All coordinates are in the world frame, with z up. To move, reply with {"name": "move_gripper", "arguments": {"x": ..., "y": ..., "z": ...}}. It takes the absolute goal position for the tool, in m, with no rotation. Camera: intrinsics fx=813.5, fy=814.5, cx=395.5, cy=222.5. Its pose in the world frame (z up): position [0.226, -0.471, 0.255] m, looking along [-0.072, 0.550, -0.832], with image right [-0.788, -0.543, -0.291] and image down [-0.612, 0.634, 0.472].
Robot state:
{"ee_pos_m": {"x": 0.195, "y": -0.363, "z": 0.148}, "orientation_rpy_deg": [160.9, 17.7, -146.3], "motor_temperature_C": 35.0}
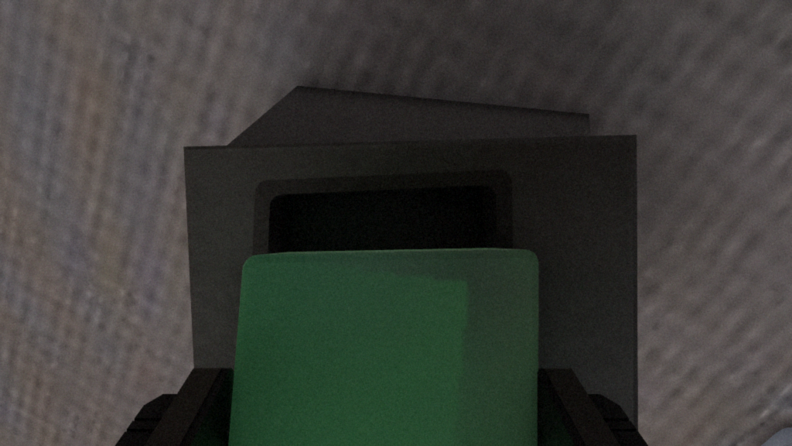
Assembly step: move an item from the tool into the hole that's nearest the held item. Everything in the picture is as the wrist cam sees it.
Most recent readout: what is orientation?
[160.9, 17.7, -146.3]
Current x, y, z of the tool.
{"x": 0.195, "y": -0.363, "z": 0.148}
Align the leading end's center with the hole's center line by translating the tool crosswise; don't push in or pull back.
{"name": "move_gripper", "arguments": {"x": 0.204, "y": -0.372, "z": 0.143}}
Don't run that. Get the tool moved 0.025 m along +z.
{"name": "move_gripper", "arguments": {"x": 0.195, "y": -0.363, "z": 0.173}}
